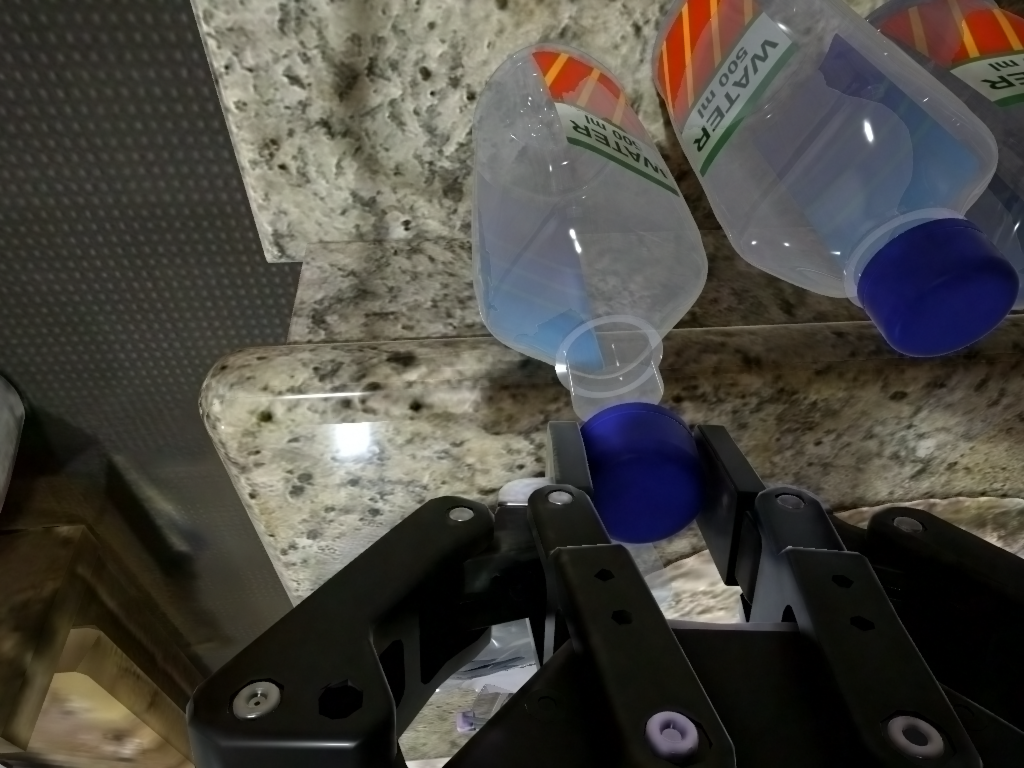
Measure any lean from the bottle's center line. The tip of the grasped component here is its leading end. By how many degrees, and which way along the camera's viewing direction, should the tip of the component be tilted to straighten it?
17.8° toward the camera
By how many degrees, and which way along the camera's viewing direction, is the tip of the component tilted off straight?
17.8° away from the camera
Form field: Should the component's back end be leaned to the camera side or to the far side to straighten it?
The back end should be leaned 17.8° to the far side.
